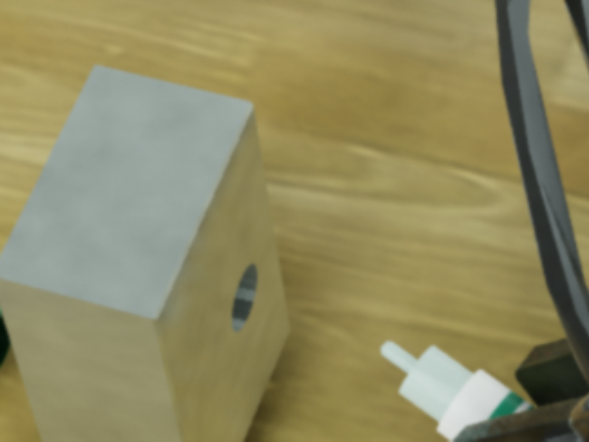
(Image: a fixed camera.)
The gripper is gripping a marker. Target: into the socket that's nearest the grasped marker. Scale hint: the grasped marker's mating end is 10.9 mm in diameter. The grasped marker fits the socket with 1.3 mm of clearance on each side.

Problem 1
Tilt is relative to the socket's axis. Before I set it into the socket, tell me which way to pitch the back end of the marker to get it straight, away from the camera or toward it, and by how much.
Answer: Toward the camera by 3°
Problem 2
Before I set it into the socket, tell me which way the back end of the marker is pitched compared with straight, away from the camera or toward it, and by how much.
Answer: Away from the camera by 3°
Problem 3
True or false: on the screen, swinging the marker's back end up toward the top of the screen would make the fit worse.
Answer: False
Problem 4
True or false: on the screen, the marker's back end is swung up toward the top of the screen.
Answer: False
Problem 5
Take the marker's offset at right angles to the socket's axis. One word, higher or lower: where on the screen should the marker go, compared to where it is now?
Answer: higher
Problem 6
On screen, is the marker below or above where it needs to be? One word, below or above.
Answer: below
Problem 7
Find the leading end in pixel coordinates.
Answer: (382, 345)
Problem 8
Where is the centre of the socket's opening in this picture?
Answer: (244, 297)
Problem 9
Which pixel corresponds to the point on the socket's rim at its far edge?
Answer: (253, 300)
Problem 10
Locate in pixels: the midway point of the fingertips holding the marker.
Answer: (527, 440)
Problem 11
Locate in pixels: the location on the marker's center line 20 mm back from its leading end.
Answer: (469, 407)
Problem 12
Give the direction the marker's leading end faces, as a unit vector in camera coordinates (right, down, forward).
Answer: [-0.79, -0.56, 0.26]
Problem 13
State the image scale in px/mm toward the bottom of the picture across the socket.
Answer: 5.2
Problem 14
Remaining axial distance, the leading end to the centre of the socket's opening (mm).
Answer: 28 mm
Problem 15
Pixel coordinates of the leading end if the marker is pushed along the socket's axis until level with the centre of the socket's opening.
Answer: (243, 308)
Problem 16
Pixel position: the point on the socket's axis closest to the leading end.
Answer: (384, 334)
